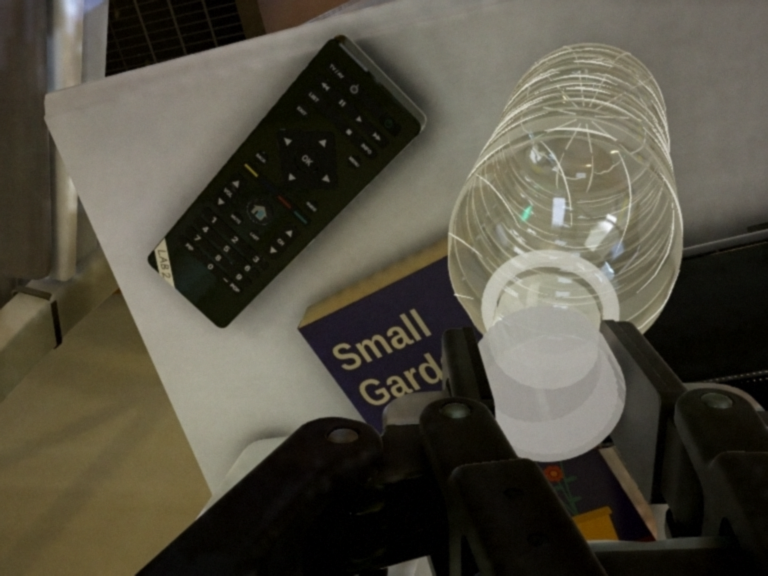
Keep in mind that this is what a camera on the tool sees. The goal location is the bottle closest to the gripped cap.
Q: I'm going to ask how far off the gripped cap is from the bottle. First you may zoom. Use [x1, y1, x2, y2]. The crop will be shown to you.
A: [410, 200, 660, 450]
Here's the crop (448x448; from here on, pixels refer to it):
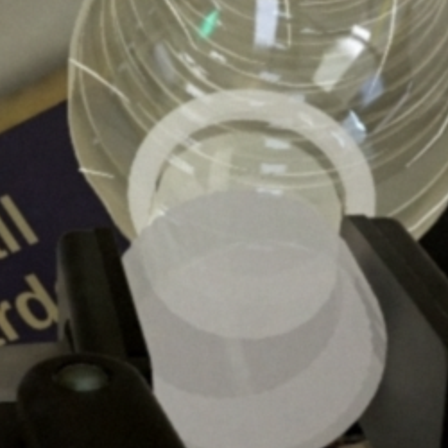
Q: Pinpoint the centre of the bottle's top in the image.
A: (238, 258)
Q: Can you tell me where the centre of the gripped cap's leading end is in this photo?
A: (232, 303)
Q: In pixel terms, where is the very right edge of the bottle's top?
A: (338, 277)
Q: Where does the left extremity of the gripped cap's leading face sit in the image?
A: (108, 293)
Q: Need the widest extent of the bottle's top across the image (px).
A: 198 px
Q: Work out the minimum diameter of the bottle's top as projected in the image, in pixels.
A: 165 px
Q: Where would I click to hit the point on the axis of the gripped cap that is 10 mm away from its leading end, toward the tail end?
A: (249, 345)
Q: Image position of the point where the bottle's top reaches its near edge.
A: (253, 174)
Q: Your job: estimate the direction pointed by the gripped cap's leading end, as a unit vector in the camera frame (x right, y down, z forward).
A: [0.00, -0.37, 0.93]
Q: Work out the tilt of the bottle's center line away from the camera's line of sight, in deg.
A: 32°
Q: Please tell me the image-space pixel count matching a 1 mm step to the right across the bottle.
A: 8.3
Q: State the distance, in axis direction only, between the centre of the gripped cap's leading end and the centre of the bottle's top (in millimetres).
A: 10.6 mm
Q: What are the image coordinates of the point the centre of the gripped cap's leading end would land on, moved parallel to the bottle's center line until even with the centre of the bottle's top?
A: (241, 256)
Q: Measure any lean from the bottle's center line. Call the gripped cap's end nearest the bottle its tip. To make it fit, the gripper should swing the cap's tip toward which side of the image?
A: Right
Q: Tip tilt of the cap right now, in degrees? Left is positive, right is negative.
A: +15°
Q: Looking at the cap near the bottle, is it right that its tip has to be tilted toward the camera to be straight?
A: Yes
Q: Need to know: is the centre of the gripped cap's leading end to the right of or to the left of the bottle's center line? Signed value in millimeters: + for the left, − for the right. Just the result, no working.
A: -0.3
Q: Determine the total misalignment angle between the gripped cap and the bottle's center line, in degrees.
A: 17°
